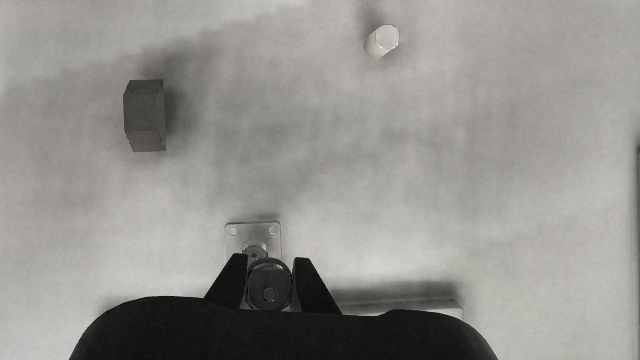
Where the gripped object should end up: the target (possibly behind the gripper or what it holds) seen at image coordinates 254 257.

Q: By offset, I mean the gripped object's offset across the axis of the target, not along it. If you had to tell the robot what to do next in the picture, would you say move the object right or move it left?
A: I'd say move it left.
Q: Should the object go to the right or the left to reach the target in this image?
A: The left
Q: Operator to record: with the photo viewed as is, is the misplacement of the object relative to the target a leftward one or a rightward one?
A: Rightward
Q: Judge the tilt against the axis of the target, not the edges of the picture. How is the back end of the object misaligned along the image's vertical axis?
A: Tilted up
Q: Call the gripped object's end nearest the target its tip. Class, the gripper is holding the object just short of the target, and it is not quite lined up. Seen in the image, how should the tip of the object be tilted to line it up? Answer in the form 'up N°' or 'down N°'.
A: up 2°
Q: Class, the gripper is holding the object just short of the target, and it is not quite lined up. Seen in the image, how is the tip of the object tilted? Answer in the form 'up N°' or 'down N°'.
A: down 2°
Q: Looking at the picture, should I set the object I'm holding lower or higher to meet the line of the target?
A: higher
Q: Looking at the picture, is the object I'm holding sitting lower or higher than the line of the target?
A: lower
